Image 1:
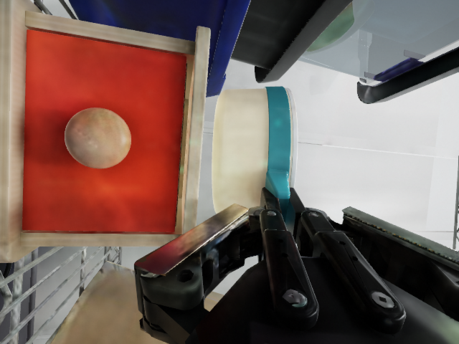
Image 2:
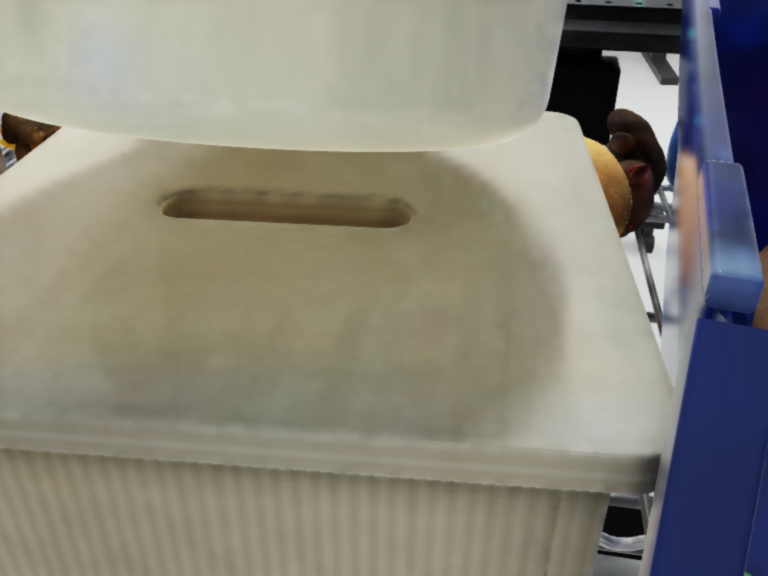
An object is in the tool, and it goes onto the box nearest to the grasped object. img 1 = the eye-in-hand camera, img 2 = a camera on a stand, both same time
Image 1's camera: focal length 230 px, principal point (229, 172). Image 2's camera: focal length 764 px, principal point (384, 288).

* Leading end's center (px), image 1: (218, 155)
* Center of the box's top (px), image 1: (195, 149)
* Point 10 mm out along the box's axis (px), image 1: (205, 150)
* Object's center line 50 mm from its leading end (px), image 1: (270, 156)
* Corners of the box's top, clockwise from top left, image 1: (212, 21), (193, 266), (187, 209), (196, 89)
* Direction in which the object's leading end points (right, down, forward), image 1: [-1.00, -0.04, 0.04]
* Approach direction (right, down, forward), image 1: [-0.98, -0.07, -0.21]
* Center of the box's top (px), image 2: (286, 206)
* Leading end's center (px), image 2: (265, 113)
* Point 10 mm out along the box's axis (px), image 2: (283, 166)
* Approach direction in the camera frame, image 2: [-0.01, 0.85, 0.53]
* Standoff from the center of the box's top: 21.9 mm
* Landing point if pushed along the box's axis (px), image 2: (273, 204)
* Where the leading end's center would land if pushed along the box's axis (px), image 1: (195, 153)
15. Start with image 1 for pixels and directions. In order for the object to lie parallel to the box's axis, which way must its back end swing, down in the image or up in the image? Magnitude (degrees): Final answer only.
Down, 3°
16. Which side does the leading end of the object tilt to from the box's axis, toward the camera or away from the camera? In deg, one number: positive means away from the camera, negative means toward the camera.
14
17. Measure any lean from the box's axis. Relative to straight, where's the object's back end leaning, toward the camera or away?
It's leaning toward the camera.
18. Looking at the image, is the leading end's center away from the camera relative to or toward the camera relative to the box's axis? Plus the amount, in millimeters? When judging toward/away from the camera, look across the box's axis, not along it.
Toward, 0.7 mm
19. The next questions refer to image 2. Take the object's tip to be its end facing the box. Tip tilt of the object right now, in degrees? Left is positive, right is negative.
+6°
